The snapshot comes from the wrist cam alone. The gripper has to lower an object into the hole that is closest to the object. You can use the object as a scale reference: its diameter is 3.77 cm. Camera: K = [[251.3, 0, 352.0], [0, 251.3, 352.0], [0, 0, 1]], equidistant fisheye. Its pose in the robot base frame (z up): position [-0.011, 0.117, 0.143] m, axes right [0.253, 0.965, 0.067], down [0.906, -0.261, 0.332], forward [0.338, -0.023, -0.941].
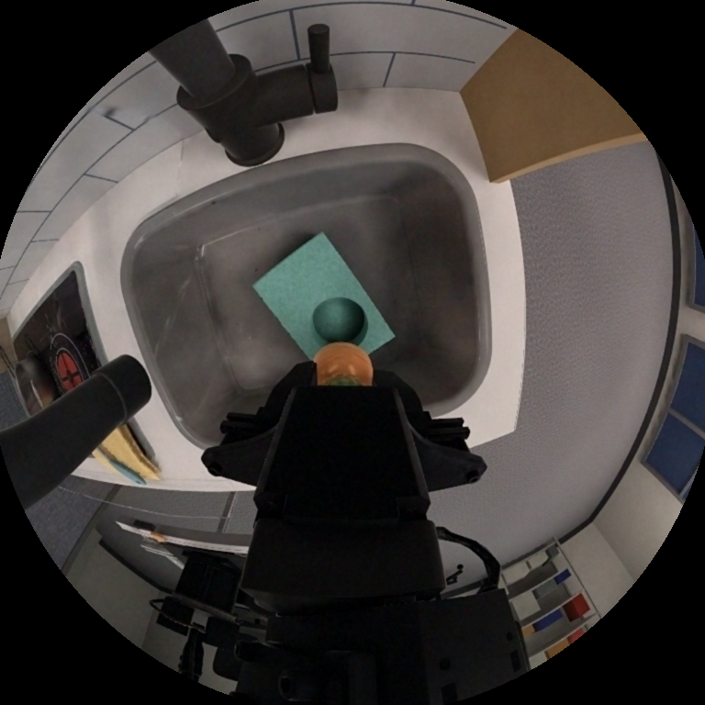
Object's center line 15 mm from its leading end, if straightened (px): (342, 378)
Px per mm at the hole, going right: 1.4
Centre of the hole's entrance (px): (338, 325)
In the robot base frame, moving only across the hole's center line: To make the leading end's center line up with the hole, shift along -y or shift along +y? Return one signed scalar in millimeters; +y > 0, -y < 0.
+4.6
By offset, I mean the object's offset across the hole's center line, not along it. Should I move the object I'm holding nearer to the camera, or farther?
I should move it nearer.
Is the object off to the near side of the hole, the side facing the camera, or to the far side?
far
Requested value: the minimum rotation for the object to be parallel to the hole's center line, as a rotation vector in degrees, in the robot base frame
[-2, -8, 0]
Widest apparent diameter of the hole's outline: 58 px
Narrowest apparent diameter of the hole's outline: 56 px
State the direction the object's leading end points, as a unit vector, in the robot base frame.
[-0.13, 0.03, -0.99]
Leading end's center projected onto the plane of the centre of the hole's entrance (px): (340, 354)
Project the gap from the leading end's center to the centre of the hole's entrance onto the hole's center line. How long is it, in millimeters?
Hard to tell when looking along the axis: roughly 19 to 38 mm. A side view would settle it.
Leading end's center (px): (341, 368)
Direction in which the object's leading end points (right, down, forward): [-0.07, -0.46, 0.89]
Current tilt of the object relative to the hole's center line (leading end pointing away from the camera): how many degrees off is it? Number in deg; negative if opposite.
-7.9
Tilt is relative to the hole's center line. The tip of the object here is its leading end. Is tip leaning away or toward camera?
toward
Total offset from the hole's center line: 21.6 mm
